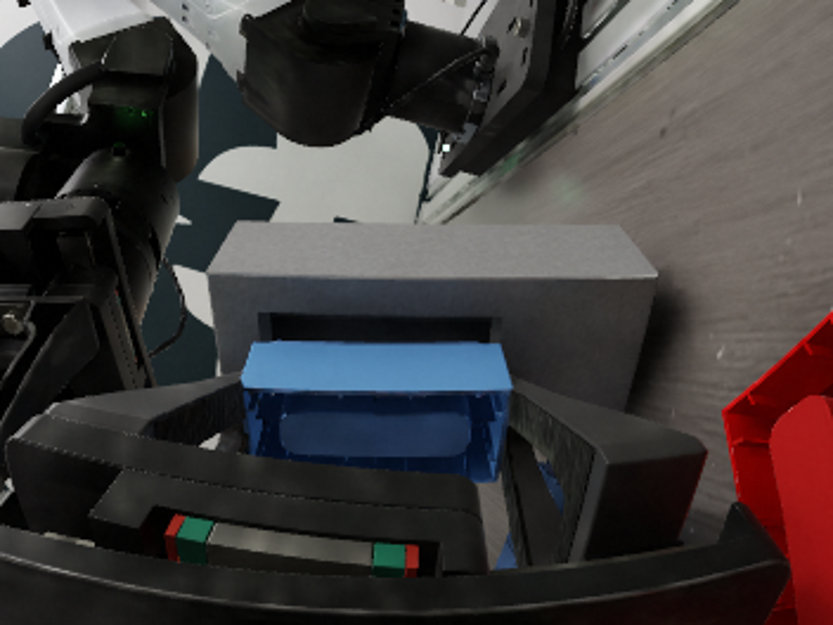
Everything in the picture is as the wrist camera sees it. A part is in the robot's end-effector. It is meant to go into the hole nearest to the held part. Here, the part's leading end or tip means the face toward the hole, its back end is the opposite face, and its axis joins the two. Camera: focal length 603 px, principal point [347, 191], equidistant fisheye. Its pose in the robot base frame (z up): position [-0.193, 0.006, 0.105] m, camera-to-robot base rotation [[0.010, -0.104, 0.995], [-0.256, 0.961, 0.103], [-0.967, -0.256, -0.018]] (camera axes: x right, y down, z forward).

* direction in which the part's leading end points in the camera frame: [0.06, -0.33, 0.94]
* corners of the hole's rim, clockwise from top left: [257, 311], [503, 316], [489, 412], [267, 407]
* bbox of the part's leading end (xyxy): [266, 338, 487, 416]

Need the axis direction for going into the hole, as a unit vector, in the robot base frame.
[0.97, -0.25, 0.00]
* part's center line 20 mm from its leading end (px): [375, 429]
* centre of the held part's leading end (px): [376, 381]

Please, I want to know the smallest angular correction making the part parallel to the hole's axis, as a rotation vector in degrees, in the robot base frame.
[0, 1, -1]

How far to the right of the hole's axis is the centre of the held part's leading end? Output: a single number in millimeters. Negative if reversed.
-0.4

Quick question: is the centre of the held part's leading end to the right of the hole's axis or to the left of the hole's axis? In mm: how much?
left, 0.4 mm

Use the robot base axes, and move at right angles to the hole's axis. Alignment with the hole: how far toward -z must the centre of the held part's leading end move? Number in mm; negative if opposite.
-0.1
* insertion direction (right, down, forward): [0.07, -0.35, 0.94]

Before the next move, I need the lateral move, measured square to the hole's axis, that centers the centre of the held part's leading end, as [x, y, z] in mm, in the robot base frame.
[-0.6, -2.2, 0.1]
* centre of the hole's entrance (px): [378, 366]

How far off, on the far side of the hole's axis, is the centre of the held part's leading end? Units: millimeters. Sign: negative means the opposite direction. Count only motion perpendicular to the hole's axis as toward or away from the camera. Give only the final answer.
2.3

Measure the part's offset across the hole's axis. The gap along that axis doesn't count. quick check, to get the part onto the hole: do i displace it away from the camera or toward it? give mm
toward the camera, 2.3 mm
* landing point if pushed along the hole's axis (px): [377, 373]
